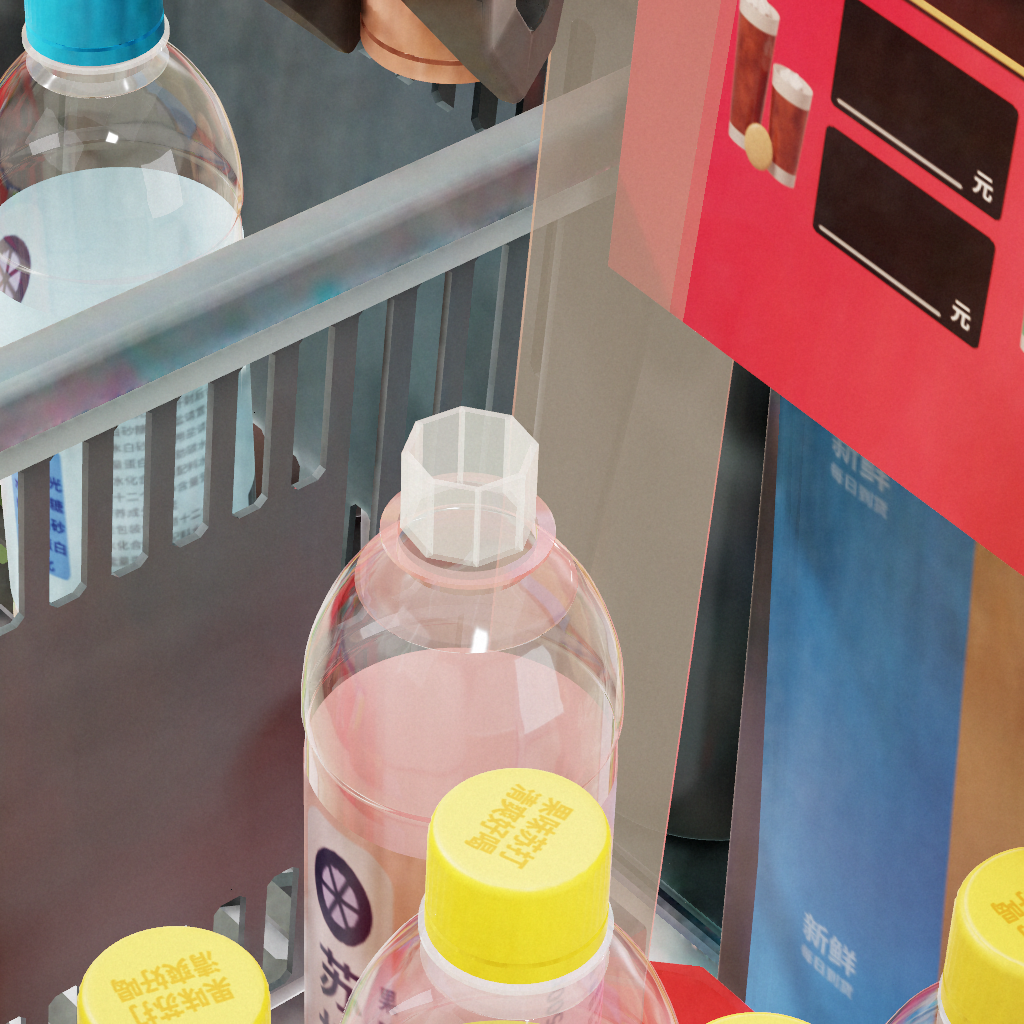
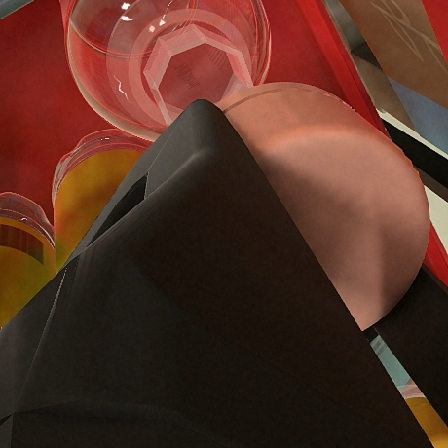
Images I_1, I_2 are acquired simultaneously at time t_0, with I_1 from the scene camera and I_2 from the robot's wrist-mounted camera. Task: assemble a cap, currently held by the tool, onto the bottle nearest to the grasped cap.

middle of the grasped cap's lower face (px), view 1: (450, 33)
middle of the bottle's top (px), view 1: (470, 448)
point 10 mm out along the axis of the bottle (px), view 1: (471, 404)
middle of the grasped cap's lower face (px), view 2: (278, 185)
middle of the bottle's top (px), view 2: (203, 88)
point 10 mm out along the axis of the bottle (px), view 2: (211, 98)
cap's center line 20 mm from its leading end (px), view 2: (321, 243)
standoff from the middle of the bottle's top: 8.31 cm
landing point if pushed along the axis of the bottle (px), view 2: (185, 62)
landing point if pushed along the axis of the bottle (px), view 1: (440, 428)
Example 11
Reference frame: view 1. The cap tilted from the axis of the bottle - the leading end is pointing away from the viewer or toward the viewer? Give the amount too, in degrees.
0°
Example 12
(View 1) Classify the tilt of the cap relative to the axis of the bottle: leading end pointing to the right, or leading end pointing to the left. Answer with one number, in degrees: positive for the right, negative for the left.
1
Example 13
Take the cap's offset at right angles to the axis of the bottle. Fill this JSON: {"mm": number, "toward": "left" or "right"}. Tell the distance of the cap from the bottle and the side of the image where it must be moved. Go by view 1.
{"mm": 5.3, "toward": "right"}
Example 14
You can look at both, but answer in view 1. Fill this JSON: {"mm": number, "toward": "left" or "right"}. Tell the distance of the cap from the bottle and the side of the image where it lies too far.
{"mm": 5.3, "toward": "left"}
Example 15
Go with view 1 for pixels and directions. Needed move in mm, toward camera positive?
5.4 mm
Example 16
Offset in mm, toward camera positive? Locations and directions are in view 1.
-5.4 mm
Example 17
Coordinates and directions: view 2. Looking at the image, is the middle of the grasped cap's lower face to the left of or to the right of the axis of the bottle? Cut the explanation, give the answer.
left
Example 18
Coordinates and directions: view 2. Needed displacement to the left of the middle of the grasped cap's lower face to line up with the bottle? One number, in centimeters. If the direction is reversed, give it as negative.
-0.41
